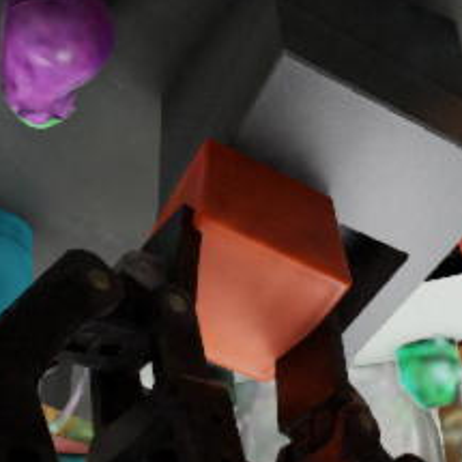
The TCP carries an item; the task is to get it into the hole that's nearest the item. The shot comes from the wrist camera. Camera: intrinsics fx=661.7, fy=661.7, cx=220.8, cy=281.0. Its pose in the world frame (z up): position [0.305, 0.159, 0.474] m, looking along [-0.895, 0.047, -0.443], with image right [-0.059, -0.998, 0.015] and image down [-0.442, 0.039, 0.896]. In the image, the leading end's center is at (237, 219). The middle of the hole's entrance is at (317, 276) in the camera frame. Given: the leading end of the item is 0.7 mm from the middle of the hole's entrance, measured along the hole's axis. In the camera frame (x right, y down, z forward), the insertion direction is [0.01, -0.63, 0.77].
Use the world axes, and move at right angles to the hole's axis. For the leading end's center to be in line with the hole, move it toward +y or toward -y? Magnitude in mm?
-y, 27.5 mm

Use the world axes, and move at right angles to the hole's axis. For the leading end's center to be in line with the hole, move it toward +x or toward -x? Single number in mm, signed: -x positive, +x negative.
+24.3

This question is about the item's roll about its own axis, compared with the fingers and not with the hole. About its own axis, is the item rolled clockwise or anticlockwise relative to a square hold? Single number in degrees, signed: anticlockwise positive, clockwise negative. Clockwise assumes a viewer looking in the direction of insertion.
+12

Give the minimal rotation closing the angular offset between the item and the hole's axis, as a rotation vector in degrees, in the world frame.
[1, 0, 0]

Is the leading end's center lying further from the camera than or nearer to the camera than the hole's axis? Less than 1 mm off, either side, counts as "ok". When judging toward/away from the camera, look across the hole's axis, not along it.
Nearer

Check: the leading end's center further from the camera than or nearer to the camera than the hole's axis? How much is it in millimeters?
Nearer, 28.6 mm

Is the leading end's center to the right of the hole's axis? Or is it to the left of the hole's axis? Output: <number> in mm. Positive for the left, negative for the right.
+25.6

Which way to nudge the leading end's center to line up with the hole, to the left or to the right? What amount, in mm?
Right, 25.6 mm

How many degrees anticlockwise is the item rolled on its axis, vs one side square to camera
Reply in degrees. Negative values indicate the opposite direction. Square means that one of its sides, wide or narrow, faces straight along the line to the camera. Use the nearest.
-29

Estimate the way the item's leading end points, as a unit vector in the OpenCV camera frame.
[0.02, -0.63, 0.78]

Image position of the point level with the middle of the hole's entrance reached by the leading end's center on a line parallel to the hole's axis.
(237, 218)
